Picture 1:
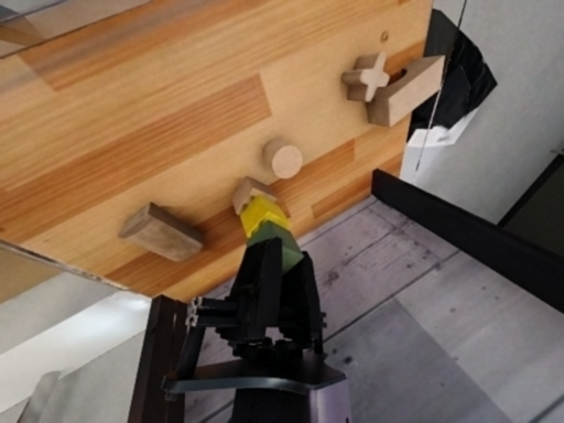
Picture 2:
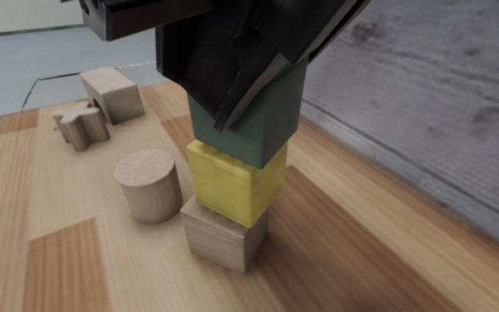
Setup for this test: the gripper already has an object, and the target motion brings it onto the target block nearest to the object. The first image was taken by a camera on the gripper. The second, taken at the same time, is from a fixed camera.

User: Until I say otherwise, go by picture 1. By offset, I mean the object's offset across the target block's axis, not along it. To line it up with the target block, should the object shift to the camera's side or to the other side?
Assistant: the camera's side
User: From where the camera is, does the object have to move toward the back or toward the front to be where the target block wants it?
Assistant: front
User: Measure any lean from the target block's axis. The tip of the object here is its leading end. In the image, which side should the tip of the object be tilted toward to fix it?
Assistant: Left
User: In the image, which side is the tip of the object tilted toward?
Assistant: Right
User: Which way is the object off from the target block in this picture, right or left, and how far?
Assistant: Left, 3.3 mm
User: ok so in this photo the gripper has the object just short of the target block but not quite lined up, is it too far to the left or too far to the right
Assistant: too far to the left
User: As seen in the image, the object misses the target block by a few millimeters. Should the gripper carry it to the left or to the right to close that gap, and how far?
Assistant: To the right, 3.3 mm
